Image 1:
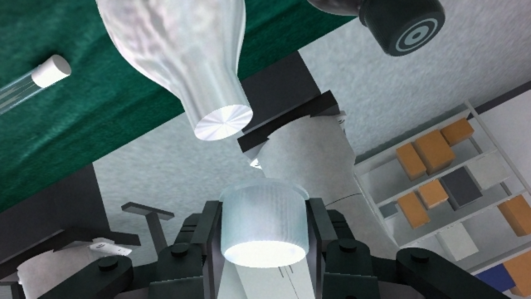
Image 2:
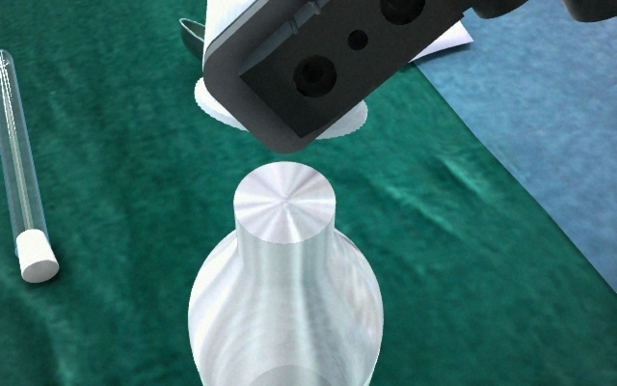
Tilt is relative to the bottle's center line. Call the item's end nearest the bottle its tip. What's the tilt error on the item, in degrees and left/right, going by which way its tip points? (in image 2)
9° left
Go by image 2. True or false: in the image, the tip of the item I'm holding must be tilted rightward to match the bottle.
True
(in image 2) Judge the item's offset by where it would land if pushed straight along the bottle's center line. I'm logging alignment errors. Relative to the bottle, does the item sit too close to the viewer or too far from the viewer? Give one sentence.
It sits too close to the viewer.
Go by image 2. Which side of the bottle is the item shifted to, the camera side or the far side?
The camera side, 2.6 mm.
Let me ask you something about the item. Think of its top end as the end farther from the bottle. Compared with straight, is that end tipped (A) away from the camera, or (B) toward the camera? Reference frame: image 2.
A
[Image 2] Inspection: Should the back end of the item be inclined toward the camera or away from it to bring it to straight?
The back end should be inclined 23° toward the camera.
